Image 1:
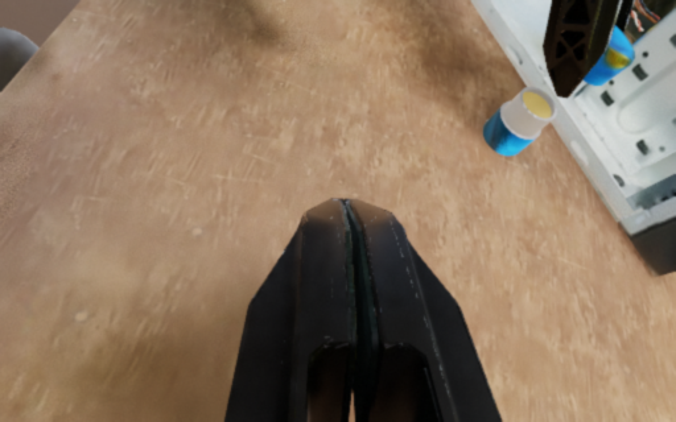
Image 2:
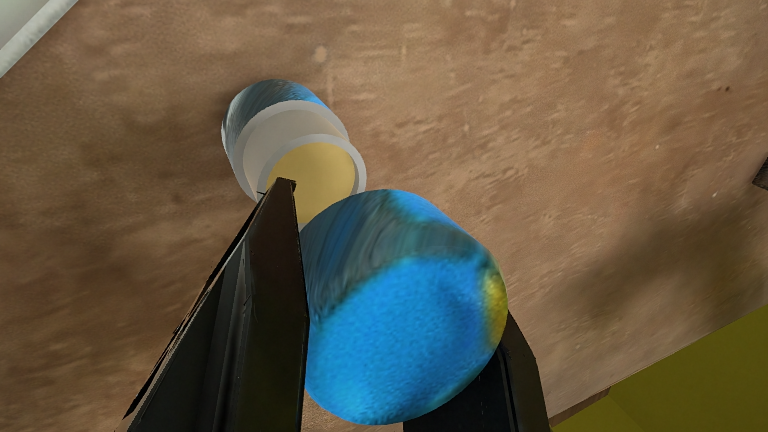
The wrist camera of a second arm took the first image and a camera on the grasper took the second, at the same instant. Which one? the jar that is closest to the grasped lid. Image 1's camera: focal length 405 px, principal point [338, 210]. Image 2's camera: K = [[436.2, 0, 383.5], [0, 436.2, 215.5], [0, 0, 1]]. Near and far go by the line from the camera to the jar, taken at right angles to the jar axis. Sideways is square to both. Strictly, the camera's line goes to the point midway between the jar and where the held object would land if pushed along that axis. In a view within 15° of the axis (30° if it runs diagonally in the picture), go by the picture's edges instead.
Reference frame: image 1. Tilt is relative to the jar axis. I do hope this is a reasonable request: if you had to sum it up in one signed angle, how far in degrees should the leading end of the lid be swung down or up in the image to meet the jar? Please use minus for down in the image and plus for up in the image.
-5°

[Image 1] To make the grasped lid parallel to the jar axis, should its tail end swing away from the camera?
No

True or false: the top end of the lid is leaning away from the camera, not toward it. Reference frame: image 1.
True
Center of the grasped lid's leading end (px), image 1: [581, 63]
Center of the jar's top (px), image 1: [538, 103]
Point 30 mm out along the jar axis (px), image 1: [575, 69]
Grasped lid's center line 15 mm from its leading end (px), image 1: [607, 42]
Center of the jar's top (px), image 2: [314, 187]
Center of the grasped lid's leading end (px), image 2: [371, 275]
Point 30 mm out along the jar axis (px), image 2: [364, 260]
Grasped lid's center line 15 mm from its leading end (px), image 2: [405, 326]
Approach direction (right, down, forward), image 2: [-0.43, -0.50, 0.75]
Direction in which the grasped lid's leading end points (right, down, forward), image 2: [-0.37, -0.40, 0.84]
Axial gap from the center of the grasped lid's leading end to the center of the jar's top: 34.5 mm
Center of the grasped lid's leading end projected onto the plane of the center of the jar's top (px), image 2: [312, 187]
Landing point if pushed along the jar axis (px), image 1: [539, 103]
